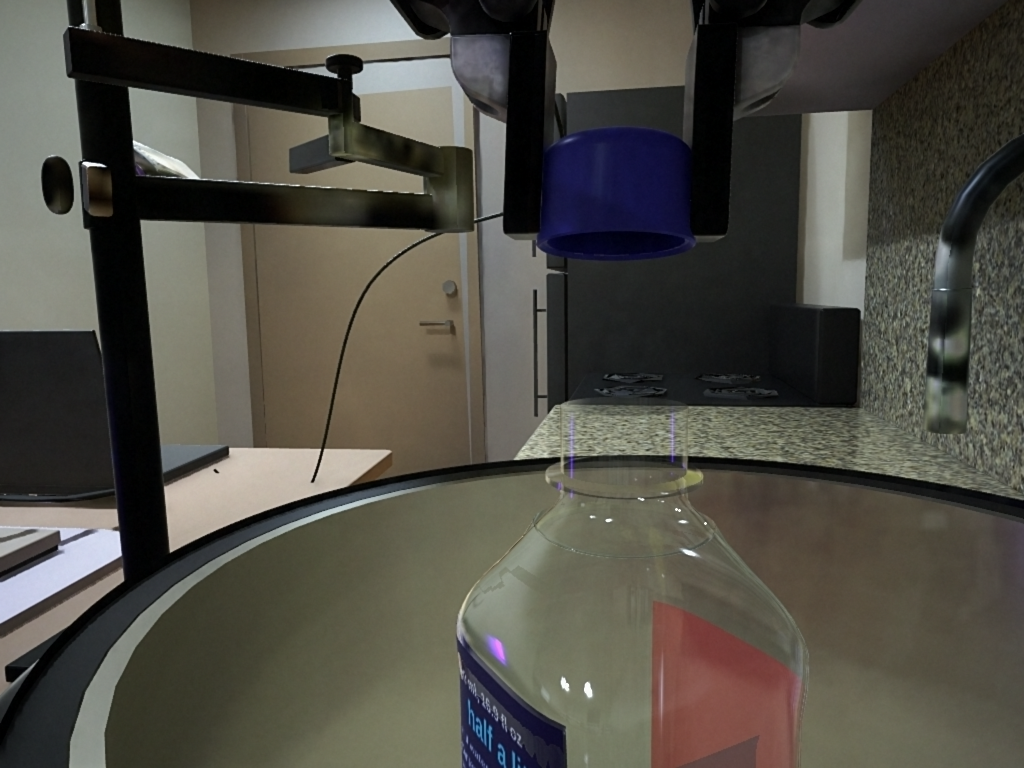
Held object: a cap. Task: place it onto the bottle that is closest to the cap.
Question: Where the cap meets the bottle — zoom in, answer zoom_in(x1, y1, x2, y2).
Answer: zoom_in(380, 150, 760, 530)
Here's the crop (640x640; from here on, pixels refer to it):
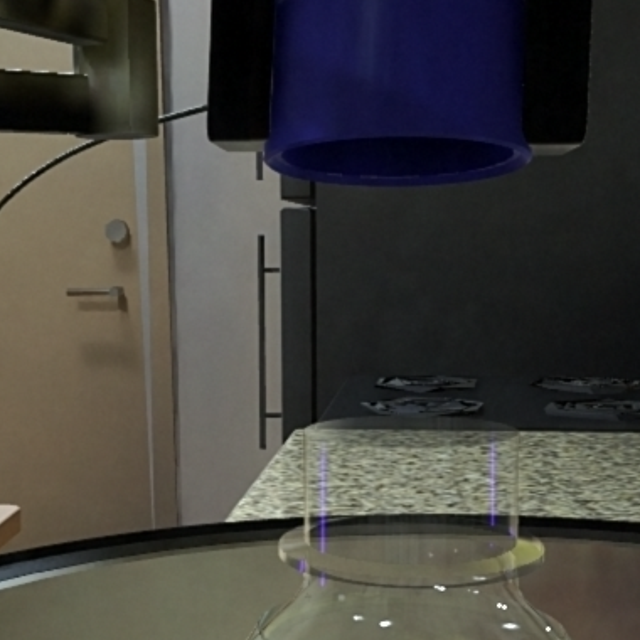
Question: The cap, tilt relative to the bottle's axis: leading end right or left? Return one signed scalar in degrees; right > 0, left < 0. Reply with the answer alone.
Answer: -1
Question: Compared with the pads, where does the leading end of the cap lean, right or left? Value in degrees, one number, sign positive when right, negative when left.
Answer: +1
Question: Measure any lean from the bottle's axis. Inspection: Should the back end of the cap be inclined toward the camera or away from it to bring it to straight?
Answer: The back end should be inclined 8° toward the camera.
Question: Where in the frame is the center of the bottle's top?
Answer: x=410, y=430
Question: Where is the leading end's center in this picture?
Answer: x=395, y=164
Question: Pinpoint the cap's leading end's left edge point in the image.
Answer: x=264, y=165
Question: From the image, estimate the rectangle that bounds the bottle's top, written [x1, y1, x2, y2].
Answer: [302, 415, 519, 448]
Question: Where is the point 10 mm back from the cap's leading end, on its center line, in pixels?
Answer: x=397, y=79
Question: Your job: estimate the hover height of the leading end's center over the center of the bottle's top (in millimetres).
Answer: 31.5
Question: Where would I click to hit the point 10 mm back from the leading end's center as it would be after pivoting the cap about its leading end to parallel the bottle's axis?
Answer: x=396, y=77
